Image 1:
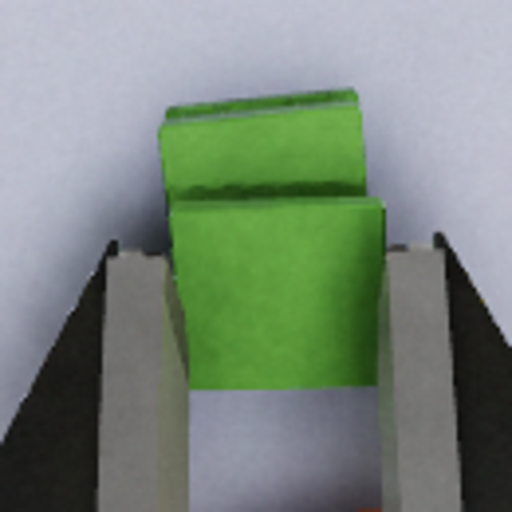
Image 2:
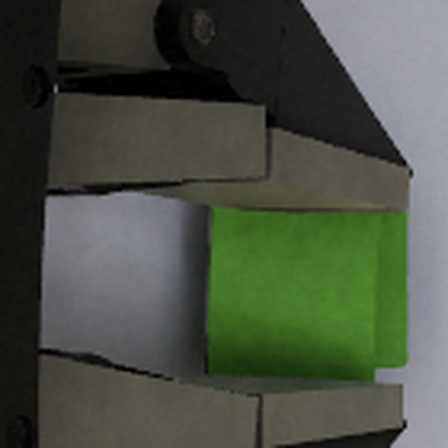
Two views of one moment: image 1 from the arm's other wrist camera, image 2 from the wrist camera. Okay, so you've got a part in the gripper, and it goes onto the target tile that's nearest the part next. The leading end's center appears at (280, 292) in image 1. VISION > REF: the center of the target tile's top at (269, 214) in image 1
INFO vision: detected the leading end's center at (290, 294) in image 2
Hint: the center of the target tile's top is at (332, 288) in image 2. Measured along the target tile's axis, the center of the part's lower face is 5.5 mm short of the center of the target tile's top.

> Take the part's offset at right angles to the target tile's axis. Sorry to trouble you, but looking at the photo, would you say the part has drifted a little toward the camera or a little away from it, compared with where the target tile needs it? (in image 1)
away
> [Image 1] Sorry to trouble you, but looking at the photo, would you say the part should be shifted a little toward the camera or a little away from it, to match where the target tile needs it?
toward
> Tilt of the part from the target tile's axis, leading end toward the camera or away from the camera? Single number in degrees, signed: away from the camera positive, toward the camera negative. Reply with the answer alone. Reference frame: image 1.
-6
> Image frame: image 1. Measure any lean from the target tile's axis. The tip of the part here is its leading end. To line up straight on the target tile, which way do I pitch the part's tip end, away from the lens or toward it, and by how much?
Away from the lens, 6°
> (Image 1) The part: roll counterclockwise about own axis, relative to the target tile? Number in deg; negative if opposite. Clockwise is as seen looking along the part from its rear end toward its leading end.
-4
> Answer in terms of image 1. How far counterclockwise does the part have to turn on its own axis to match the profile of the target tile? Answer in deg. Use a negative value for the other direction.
4
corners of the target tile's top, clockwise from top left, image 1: (155, 126), (362, 104), (376, 296), (180, 318)
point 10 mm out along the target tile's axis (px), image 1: (273, 239)
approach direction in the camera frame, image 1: [-0.10, -0.24, 0.97]
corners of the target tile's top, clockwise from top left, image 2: (253, 204), (409, 204), (409, 367), (254, 376)
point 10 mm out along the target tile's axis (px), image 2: (353, 293)
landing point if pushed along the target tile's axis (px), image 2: (280, 292)
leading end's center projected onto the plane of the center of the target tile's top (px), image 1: (278, 276)
